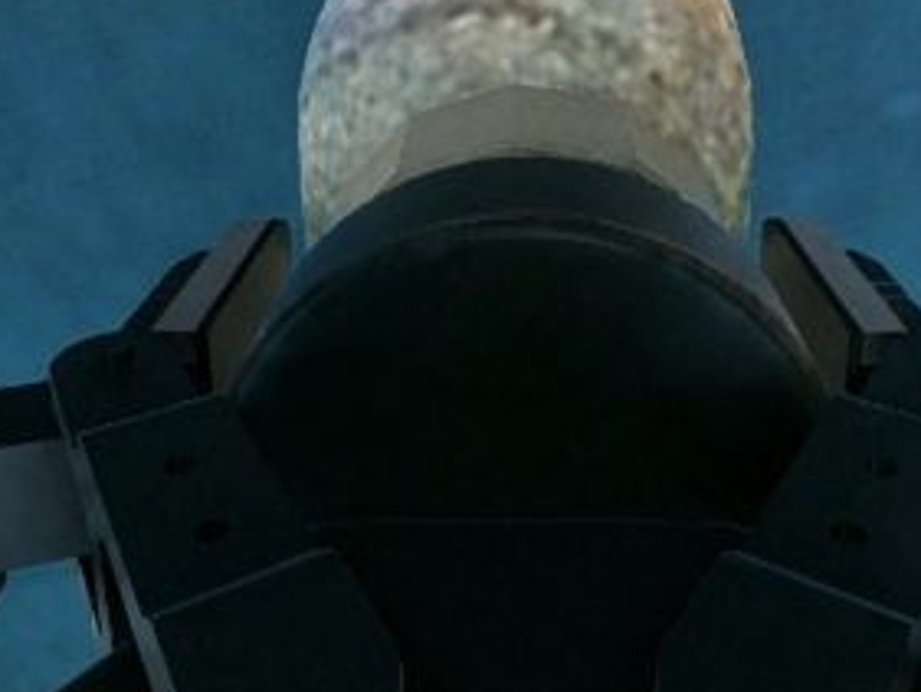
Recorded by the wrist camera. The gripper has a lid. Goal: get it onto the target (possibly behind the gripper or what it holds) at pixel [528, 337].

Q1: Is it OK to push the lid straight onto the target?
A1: Not yet. Tilt the lid's tail end 8.3° to the far side, pivoting on its leading end. Then slide it straight on.
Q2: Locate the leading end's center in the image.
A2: [526, 412]
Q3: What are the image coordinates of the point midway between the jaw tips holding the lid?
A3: [525, 274]
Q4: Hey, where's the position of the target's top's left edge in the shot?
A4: [309, 340]
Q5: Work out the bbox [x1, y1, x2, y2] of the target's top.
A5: [309, 139, 749, 503]
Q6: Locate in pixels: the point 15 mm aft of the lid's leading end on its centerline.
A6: [527, 491]
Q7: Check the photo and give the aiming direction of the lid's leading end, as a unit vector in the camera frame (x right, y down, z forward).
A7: [0.01, -0.24, 0.97]
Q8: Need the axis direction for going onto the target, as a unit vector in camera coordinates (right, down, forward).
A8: [0.01, -0.38, 0.92]
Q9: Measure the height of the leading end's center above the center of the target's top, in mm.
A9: 14 mm
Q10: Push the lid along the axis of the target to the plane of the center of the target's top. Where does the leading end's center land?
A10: [525, 339]
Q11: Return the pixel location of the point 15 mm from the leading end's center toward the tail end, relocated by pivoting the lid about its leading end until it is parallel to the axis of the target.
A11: [528, 508]
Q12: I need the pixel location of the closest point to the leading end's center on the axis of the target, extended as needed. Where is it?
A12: [530, 410]
